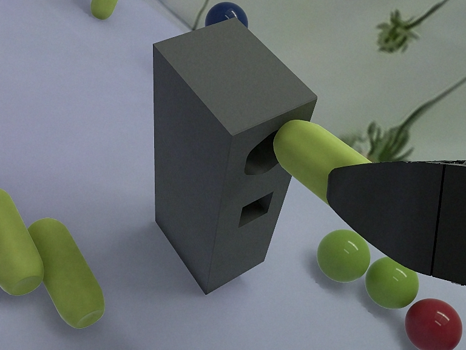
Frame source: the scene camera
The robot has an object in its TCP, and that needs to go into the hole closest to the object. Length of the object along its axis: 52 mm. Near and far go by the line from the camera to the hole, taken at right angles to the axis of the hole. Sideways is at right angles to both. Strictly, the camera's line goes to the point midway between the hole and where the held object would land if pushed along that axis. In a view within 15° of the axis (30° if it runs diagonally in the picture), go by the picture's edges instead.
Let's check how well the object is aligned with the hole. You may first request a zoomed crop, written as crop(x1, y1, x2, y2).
crop(190, 70, 340, 220)
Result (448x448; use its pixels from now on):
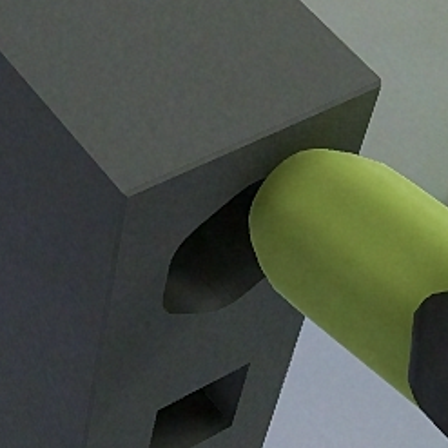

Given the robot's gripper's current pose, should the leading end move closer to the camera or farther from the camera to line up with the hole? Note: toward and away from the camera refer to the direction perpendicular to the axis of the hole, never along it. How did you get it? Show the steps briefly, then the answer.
Leading end at x=286, y=194, hole at x=240, y=246
Gap along the axis ≈ 1.0 mm
Pushed straight in, it lands at x=281, y=188
Its miss has a component of 15.7 px closer to the camera
Scale that way ≈ 3.48 px/mm
Offset = 15.7 / 3.48 = 4.5 mm
Answer: farther

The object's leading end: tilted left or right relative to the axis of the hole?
left

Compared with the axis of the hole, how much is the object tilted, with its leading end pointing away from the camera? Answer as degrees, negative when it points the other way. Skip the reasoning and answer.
4

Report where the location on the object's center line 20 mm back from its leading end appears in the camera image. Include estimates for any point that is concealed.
x=400, y=281

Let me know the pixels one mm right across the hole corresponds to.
7.7

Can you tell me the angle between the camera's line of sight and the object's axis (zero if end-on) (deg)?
59 degrees

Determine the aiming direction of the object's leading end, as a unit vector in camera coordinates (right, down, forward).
[-0.63, -0.56, 0.53]

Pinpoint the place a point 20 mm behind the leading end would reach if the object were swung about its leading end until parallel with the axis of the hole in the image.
x=387, y=302
